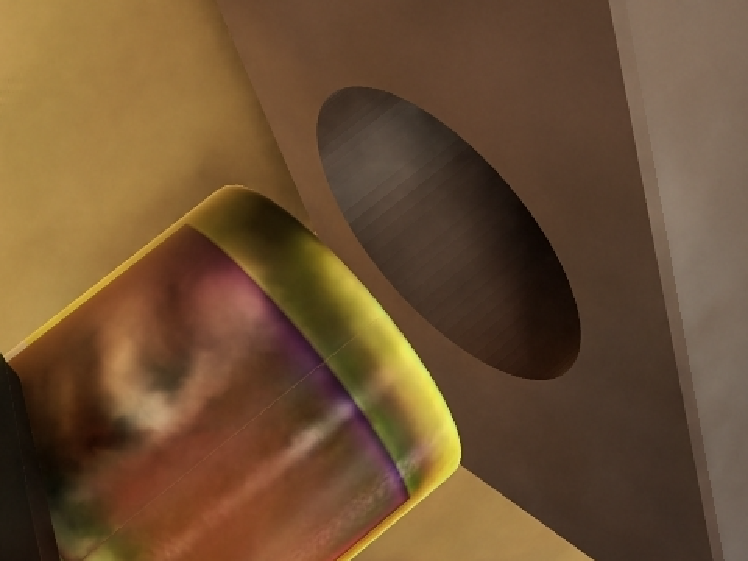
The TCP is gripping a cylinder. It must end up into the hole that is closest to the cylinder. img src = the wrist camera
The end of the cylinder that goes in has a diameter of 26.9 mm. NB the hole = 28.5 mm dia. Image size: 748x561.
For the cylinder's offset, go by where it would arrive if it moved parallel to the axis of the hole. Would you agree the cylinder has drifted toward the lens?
Yes
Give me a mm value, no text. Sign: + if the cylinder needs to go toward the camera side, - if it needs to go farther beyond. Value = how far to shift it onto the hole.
-3
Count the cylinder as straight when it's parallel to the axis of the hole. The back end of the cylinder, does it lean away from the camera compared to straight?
Yes
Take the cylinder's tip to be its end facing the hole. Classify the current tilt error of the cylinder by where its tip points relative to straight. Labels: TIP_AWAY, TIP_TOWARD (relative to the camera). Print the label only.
TIP_TOWARD
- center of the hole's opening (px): (436, 238)
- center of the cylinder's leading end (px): (339, 323)
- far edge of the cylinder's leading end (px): (312, 344)
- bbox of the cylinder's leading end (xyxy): [225, 178, 468, 465]
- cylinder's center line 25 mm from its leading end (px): (73, 537)
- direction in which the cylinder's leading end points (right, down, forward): [0.78, -0.61, 0.11]
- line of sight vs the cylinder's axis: 77.3°
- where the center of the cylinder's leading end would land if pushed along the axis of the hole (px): (454, 231)
